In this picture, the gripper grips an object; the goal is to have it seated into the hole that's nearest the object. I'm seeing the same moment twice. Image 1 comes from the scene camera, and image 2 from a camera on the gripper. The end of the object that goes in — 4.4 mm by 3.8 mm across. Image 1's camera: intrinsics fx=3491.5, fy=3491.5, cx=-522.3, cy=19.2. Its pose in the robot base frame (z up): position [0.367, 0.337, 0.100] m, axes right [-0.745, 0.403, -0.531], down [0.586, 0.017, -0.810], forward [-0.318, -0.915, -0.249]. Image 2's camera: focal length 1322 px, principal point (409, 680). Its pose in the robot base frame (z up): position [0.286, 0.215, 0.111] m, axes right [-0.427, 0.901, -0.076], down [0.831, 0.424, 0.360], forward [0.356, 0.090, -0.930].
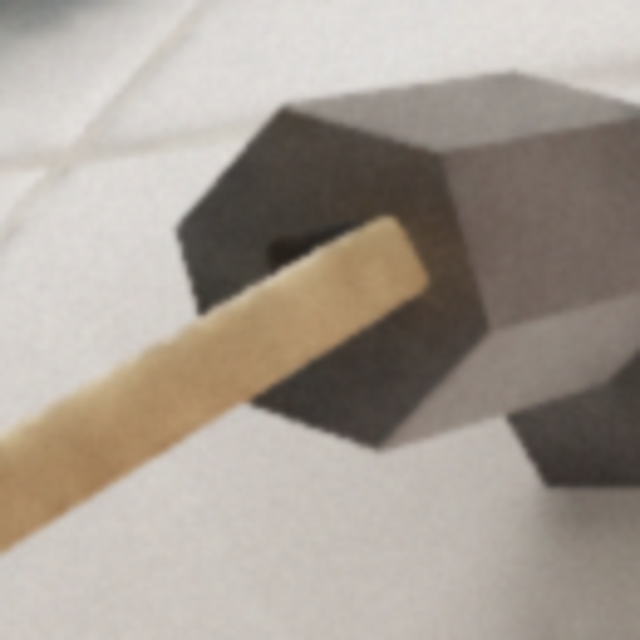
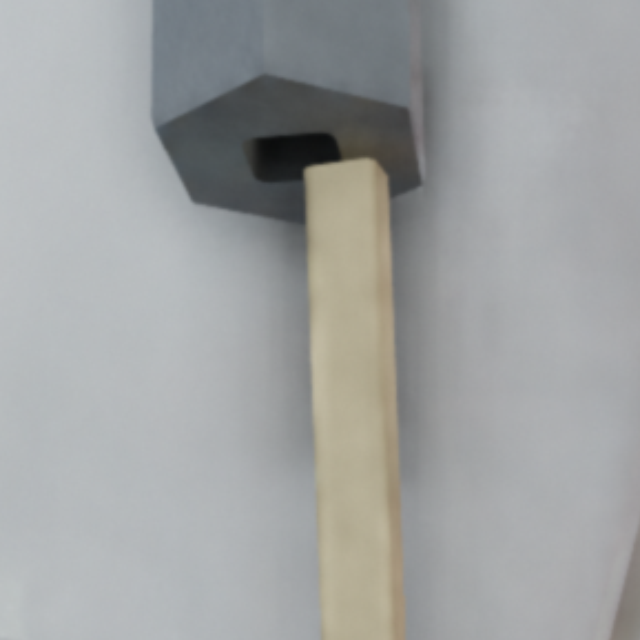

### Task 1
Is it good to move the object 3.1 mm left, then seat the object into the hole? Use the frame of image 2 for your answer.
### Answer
Not yet. Tilt the object's tail end 9° towards the camera, pivoting on its leading end. Turn it 9° clockwise, as seen from its tail end. Then make that move, and slide it straight in.
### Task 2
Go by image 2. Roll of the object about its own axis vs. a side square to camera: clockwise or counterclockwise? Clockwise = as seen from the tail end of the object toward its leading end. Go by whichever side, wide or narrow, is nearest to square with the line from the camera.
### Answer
Counterclockwise
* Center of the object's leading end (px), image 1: (374, 267)
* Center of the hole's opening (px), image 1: (327, 277)
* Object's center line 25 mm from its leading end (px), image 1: (121, 418)
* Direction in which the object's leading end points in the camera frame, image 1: [0.61, -0.19, 0.77]
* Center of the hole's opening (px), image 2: (294, 158)
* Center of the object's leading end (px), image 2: (346, 174)
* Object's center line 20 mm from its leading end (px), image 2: (359, 513)
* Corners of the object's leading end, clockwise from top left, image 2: (300, 167), (373, 157), (391, 180), (321, 190)
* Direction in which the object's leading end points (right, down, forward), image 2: [-0.04, -1.00, 0.00]
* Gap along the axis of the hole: 1.2 mm
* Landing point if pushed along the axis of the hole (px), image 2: (346, 155)
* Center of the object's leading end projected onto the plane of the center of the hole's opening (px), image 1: (386, 264)
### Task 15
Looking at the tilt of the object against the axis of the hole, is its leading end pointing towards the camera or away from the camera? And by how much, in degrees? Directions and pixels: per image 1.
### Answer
0°
